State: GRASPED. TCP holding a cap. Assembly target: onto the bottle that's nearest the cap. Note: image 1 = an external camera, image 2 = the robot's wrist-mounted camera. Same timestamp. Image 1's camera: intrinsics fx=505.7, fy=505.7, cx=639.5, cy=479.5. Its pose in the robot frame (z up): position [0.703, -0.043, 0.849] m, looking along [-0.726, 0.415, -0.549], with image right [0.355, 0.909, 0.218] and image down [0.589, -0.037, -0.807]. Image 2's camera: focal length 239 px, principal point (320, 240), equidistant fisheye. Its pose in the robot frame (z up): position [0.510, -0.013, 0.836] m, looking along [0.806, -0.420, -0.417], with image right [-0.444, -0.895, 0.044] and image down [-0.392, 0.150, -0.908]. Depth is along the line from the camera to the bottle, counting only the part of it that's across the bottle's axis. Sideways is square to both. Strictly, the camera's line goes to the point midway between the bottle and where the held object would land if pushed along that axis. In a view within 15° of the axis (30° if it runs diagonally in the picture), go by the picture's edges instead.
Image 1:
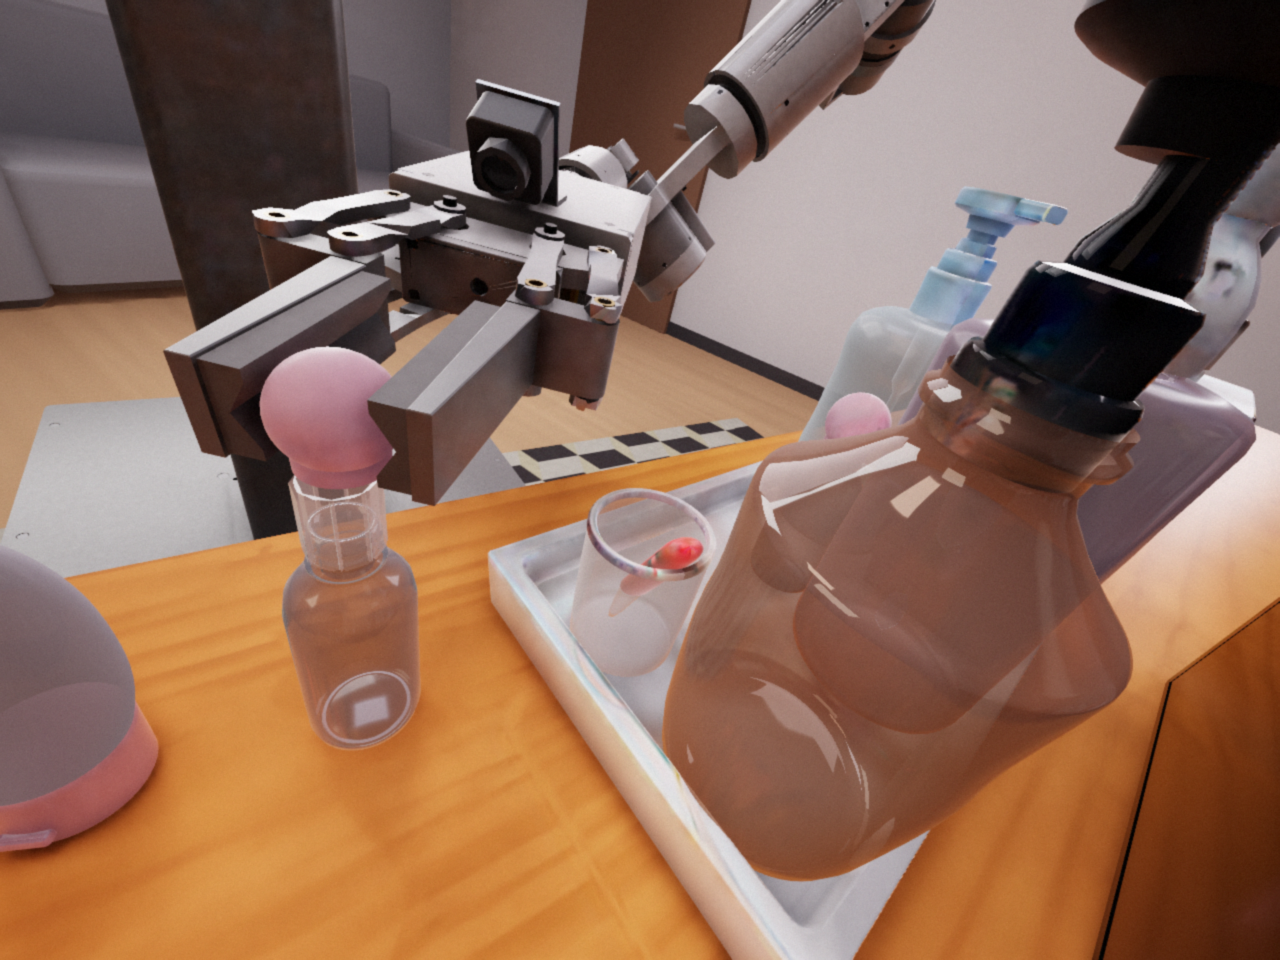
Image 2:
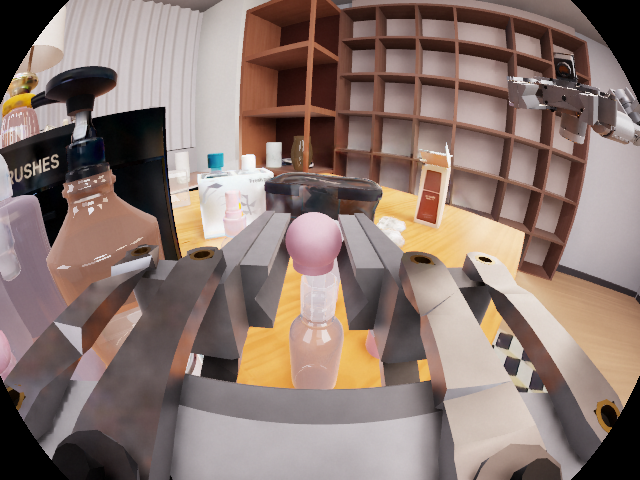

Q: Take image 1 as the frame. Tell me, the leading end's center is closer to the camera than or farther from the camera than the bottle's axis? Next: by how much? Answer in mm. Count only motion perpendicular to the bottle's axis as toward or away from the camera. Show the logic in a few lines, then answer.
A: Image 1: leading end at (344, 462), bottle at (336, 478)
Image 2: leading end at (313, 265), bottle at (319, 278)
Let g be the gap along the axis, d the offset away from image 1's camera, and s the offset to the right in image 1
s ≈ 1.8 mm
In image 1 it looks 3.2 mm out along the axis: 0.81 g + 0.58 d = 3.2
In image 2 it looks 5.9 mm out along the axis: 0.83 g - 0.46 d - 0.32 s = 5.9
Solving: g = 6.1 mm, d = -3.0 mm
Final answer: 3.0 mm closer
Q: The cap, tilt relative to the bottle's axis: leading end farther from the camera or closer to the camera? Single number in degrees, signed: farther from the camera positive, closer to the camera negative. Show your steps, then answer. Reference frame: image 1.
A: If it were straight, the cap would be seen about 56° from end-on
It's seen about 55° from end-on
Its tail end leans 56 - 55 = 1° closer to the camera, so its leading end points farther from the camera
Final answer: +1
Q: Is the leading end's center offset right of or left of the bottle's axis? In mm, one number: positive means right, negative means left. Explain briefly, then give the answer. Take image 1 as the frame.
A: Leading end at (344, 462), bottle at (336, 478)
Gap along the axis ≈ 6.2 mm
Pushed straight on, it lands at (346, 485)
Its miss has a component of 9.0 px right
Scale that way ≈ 5.11 px/mm
Offset = 9.0 / 5.11 = 1.8 mm
Final answer: +1.8
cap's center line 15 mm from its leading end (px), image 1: (336, 402)
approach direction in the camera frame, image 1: [-0.22, 0.81, 0.55]
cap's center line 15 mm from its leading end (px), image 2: (313, 236)
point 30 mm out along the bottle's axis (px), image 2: (322, 219)
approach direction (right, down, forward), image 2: [-0.04, 0.91, 0.42]
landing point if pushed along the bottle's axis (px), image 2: (312, 276)
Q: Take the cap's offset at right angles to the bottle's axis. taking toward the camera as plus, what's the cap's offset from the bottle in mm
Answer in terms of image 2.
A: -1.5 mm
